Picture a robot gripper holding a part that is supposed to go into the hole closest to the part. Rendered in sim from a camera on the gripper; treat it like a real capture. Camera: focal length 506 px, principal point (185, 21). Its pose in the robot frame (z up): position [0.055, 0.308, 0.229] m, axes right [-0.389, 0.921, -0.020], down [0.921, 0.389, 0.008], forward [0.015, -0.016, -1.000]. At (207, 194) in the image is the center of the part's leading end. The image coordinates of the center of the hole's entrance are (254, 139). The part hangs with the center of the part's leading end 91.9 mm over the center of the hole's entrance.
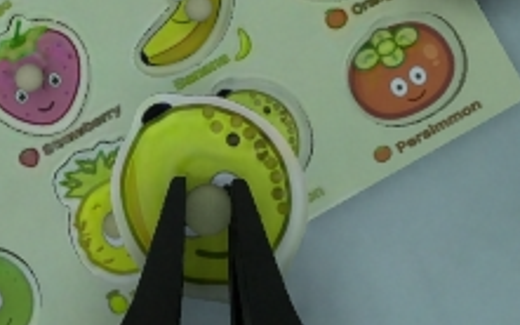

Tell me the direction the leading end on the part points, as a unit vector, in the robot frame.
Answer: [0.07, 0.03, -1.00]
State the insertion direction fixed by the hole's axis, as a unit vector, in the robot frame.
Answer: [0.00, 0.00, -1.00]
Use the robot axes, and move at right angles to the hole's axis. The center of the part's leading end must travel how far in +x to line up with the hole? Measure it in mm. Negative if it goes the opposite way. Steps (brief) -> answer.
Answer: Move right ≈ 22.6 mm, along [-0.39, 0.92, 0.00]
Move down in the image ≈ 7.9 mm, along [0.92, 0.39, 0.00]
x: 22.6 × -0.39 + 7.9 × 0.92 = -1.5 mm
Final answer: -1.5
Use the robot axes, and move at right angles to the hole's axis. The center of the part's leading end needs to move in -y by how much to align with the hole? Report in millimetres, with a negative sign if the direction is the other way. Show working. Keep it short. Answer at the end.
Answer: Move right ≈ 22.6 mm, along [-0.39, 0.92, 0.00]
Move down in the image ≈ 7.9 mm, along [0.92, 0.39, 0.00]
y: 22.6 × 0.92 + 7.9 × 0.39 = 23.9 mm
Final answer: -23.9
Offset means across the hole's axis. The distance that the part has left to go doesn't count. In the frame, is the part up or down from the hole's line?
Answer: It's up from the line in the frame.
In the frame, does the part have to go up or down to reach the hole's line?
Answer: It has to go down in the frame.
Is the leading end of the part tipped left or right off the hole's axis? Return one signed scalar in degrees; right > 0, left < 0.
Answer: 0
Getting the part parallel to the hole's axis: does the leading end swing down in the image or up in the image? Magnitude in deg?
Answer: Up, 4°
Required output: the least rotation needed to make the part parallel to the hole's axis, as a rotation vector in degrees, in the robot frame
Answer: [-1, 4, 0]
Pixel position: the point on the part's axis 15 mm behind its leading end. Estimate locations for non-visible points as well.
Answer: (209, 211)
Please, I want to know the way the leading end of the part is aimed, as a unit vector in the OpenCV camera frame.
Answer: [0.02, 0.07, 1.00]
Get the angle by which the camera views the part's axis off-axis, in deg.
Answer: 15°
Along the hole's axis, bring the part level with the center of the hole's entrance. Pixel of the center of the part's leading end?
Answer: (203, 121)
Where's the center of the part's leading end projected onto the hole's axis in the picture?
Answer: (294, 224)
